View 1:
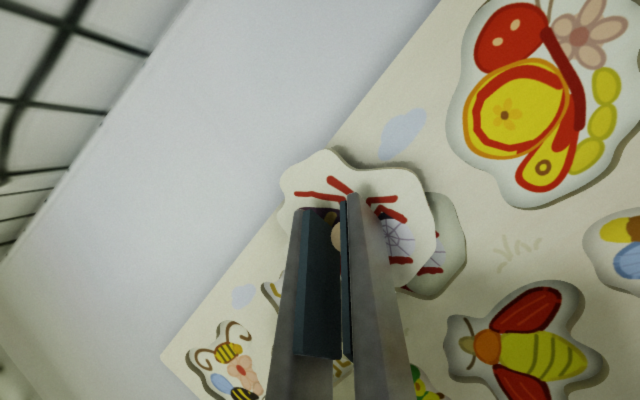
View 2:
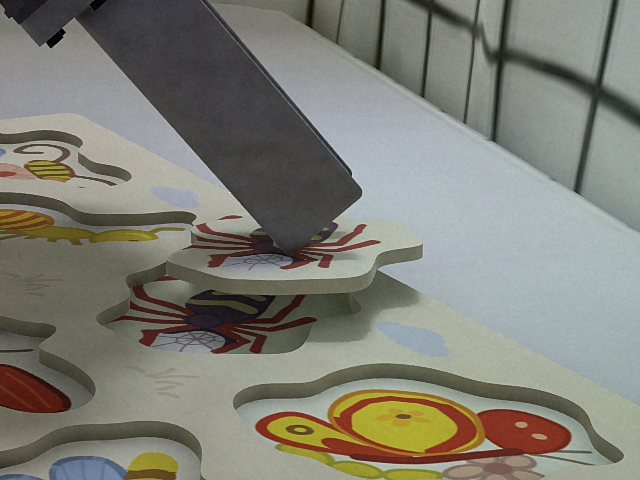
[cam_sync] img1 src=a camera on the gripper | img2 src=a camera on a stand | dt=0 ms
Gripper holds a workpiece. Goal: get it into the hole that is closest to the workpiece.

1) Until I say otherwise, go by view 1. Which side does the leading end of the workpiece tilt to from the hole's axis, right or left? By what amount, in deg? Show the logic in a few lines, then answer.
Leading end at (347, 224)
10 mm back along its center line: (341, 235)
If it were straight, that would be at (342, 233)
The difference has a component of 0.5 px left
At about 2.69 px/mm, that's 0.5 / 2.69 = 0.2 mm
Its rear end leans asin(0.2 / 10) = 1° that way, so its leading end points right
Answer: Right, 1°
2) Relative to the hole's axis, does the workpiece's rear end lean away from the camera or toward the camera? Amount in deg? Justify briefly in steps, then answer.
If it were straight, the workpiece would be seen about 24° from end-on
It's seen about 28° from end-on
Its rear end leans 28 - 24 = 4° away from the camera, so its leading end points toward the camera
Answer: Away, 4°
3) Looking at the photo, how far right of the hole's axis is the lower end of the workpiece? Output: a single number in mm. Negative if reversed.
-16.1
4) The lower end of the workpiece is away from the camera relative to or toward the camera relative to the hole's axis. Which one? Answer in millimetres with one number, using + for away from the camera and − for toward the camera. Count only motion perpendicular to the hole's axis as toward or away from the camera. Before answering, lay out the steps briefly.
View 1: leading end at (347, 224), hole at (382, 244)
View 2: leading end at (289, 255), hole at (226, 302)
Let g be the gap along the axis, d the offset away from view 1's camera, and s the offset to the right in view 1
s ≈ -16.1 mm
In view 1 it looks -4.3 mm out along the axis: 0.42 g + 0.9 d + 0.15 s = -4.3
In view 2 it looks 11.6 mm out along the axis: 0.94 g + 0.21 d - 0.28 s = 11.6
Solving: g = 8.9 mm, d = -6.3 mm
Answer: -6.3
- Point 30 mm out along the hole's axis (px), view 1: (373, 281)
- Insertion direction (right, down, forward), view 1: [0.31, -0.25, 0.92]
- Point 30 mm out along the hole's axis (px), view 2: (230, 179)
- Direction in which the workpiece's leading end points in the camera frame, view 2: [0.00, 0.97, 0.26]
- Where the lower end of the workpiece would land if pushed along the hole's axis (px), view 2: (287, 290)
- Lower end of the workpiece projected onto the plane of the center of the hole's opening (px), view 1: (352, 217)
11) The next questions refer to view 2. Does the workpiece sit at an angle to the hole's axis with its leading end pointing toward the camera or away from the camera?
Toward
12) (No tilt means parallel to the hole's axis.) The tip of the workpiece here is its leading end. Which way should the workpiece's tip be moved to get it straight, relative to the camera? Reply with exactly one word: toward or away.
away
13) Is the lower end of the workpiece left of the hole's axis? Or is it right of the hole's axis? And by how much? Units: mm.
Right, 14.5 mm
